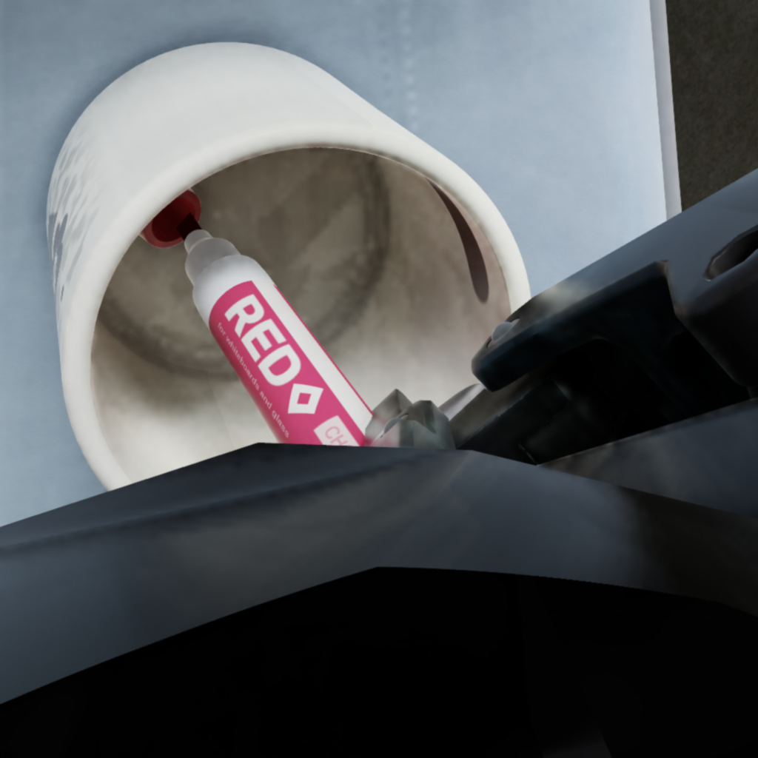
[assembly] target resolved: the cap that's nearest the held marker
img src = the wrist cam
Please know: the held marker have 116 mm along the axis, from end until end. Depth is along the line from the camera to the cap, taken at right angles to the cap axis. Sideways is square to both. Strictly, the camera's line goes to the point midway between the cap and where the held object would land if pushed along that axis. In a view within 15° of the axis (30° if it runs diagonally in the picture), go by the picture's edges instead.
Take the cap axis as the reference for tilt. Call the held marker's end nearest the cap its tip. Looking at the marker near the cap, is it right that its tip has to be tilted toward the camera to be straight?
Yes
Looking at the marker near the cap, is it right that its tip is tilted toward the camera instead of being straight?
No
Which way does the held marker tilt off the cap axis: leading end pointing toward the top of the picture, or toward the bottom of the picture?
up
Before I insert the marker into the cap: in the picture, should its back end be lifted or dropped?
Lifted
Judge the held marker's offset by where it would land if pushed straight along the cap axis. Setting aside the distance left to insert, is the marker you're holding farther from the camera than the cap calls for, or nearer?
Nearer
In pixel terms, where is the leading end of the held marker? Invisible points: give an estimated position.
[187, 221]
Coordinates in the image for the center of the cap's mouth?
[173, 220]
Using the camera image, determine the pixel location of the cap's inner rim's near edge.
[160, 207]
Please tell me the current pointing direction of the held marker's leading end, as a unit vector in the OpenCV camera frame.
[-0.49, -0.63, 0.60]
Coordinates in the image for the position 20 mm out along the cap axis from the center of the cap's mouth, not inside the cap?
[222, 265]
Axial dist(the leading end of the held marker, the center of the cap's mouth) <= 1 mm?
no
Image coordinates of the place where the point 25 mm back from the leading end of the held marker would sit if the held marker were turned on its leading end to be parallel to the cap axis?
[254, 284]
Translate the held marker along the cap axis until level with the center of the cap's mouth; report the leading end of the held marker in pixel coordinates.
[154, 191]
